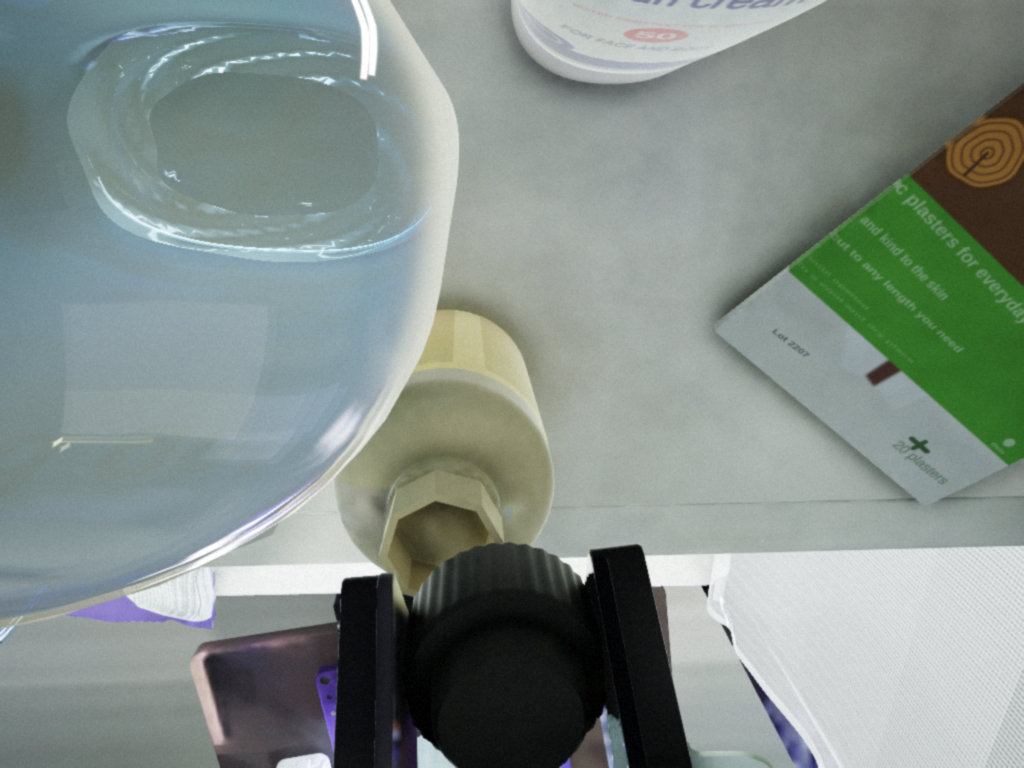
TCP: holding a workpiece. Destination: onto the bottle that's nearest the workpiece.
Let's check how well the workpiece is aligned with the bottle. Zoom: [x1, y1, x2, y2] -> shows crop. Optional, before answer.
[270, 288, 750, 768]
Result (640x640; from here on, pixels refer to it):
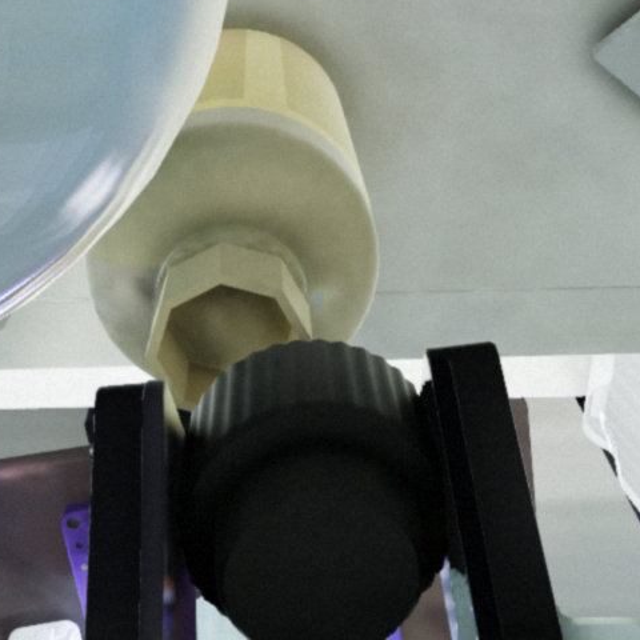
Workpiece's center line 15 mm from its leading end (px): [317, 541]
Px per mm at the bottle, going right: 7.6
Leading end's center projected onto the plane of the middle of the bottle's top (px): [300, 333]
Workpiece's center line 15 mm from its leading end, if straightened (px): [317, 545]
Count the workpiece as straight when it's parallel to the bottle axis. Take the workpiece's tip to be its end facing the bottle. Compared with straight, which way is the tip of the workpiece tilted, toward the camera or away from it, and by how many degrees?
Away from the camera, 2°
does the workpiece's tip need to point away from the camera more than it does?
no
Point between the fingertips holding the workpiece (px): [304, 396]
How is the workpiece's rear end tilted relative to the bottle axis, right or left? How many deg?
0°
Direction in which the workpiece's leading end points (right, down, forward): [-0.06, -0.26, 0.96]
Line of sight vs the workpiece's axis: 33°
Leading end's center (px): [309, 451]
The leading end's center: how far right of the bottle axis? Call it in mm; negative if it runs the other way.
9.5
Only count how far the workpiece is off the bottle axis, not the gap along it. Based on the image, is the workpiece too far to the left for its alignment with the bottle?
No
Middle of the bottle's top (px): [228, 350]
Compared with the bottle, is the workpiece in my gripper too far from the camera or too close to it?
It's too close to the camera.
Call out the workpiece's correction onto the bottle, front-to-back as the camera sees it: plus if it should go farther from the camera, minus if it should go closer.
+2.3 mm
